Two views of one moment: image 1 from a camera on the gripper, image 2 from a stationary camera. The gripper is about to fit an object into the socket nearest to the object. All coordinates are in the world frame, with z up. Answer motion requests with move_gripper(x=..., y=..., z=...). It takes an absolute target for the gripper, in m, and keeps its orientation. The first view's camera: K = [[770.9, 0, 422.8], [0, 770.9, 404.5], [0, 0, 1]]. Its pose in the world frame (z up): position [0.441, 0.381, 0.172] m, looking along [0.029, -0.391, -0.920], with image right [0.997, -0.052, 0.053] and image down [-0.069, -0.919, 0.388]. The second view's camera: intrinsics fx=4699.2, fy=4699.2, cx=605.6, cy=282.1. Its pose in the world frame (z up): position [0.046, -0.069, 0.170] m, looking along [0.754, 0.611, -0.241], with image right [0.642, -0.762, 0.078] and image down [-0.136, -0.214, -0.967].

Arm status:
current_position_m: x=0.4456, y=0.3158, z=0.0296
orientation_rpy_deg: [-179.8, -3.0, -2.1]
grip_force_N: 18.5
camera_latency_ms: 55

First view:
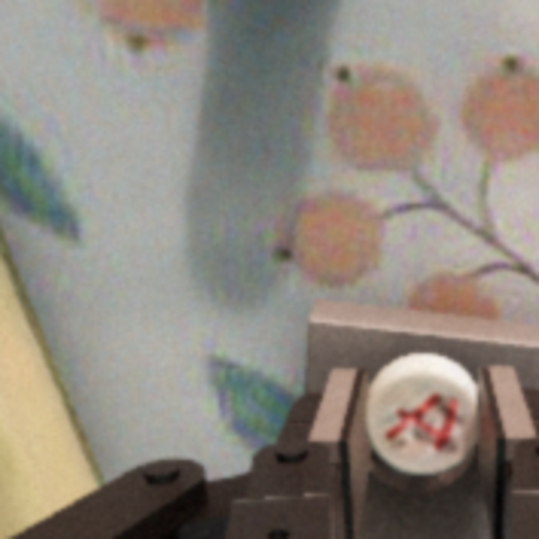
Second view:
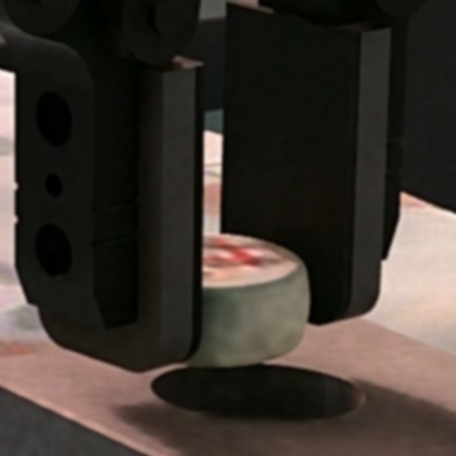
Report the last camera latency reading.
55 ms

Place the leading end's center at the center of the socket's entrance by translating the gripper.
move_gripper(x=0.4442, y=0.3052, z=0.0257)

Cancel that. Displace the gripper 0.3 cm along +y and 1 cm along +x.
move_gripper(x=0.4556, y=0.3188, z=0.0296)
